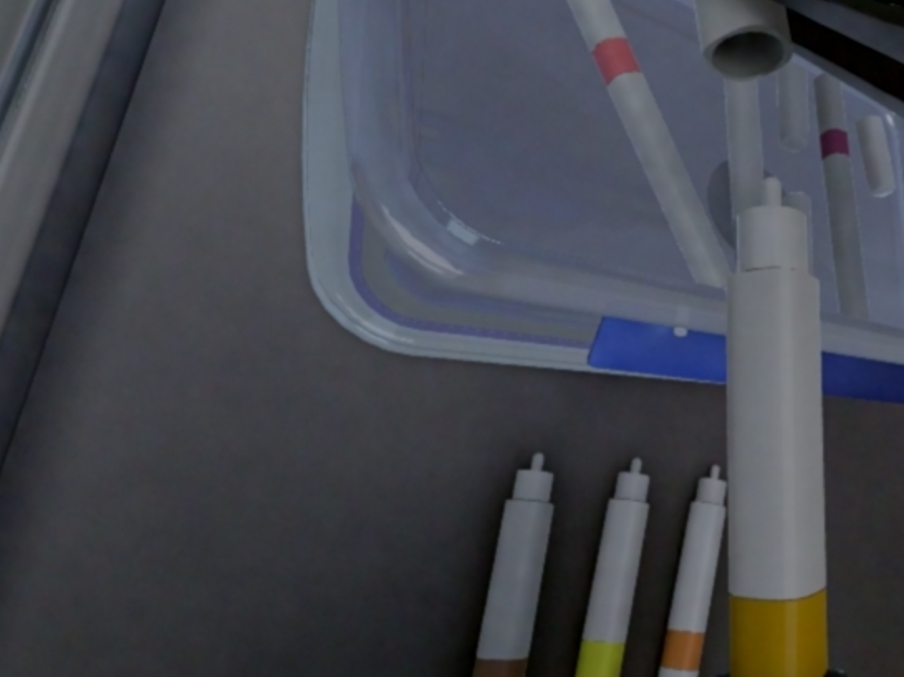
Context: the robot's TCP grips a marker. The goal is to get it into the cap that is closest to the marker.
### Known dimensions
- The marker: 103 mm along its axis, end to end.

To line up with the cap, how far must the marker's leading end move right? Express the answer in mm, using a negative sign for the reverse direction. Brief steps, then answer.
Leading end at (771, 177), cap at (748, 55)
Gap along the axis ≈ 19.0 mm
Pushed straight in, it lands at (750, 57)
Its miss has a component of 2.0 px right
Scale that way ≈ 6.61 px/mm
Offset = 2.0 / 6.61 = 0.3 mm
Final answer: -0.3
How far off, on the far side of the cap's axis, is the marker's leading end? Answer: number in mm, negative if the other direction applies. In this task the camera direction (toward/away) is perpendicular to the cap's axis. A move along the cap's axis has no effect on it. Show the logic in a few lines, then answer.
Leading end at (771, 177), cap at (748, 55)
Gap along the axis ≈ 19.0 mm
Pushed straight in, it lands at (750, 57)
Its miss has a component of 2.8 px away from the camera
Scale that way ≈ 3.99 px/mm
Offset = 2.8 / 3.99 = 0.7 mm
Final answer: 0.7
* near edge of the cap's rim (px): (744, 31)
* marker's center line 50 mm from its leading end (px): (776, 515)
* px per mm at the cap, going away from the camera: 4.0
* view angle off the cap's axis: 58 deg
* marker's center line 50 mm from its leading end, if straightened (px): (827, 510)
